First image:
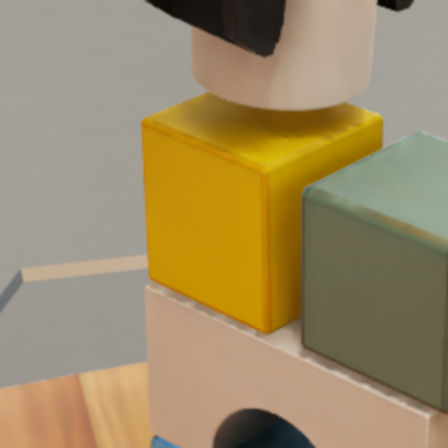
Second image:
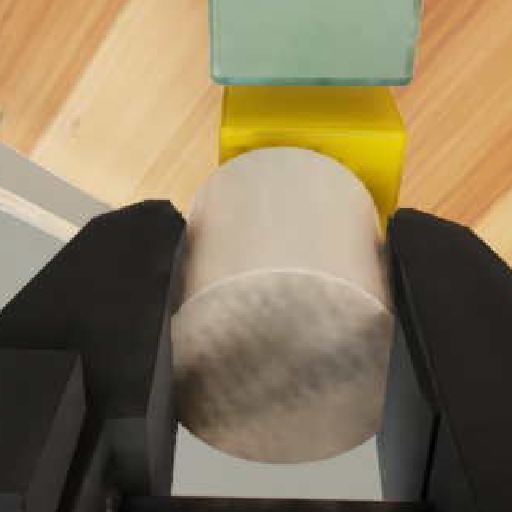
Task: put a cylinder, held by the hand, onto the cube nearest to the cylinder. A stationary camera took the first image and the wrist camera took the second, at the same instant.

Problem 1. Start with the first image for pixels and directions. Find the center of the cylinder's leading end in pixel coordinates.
(280, 73)

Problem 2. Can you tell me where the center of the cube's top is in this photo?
(262, 114)

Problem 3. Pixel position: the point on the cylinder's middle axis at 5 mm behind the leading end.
(282, 44)

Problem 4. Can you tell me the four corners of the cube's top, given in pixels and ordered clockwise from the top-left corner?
(137, 115), (260, 67), (387, 113), (265, 167)

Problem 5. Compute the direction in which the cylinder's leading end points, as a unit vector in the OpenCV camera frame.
[-0.08, 0.85, 0.52]

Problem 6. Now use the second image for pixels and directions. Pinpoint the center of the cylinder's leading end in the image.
(281, 233)

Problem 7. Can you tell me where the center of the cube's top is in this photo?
(308, 212)

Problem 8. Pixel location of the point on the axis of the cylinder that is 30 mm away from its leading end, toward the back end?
(282, 376)

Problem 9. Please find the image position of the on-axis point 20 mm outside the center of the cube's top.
(316, 297)

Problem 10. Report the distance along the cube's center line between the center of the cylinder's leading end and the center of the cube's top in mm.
5.7 mm

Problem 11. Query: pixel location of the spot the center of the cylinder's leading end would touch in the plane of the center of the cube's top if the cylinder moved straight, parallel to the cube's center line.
(281, 211)

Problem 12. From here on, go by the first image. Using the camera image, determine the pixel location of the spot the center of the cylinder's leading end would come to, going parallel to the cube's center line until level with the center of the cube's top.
(280, 106)

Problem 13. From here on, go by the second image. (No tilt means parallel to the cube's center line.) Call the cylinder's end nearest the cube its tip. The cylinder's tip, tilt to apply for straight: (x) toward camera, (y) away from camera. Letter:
x

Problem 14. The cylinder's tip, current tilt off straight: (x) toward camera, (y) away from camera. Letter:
y

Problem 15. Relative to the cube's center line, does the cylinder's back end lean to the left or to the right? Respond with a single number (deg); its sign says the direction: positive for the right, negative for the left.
-1

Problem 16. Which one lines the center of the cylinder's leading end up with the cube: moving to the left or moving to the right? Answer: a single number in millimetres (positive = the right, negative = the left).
4.2

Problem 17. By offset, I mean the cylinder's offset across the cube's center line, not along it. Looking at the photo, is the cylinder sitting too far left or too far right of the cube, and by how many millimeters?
Too far left, 4.2 mm
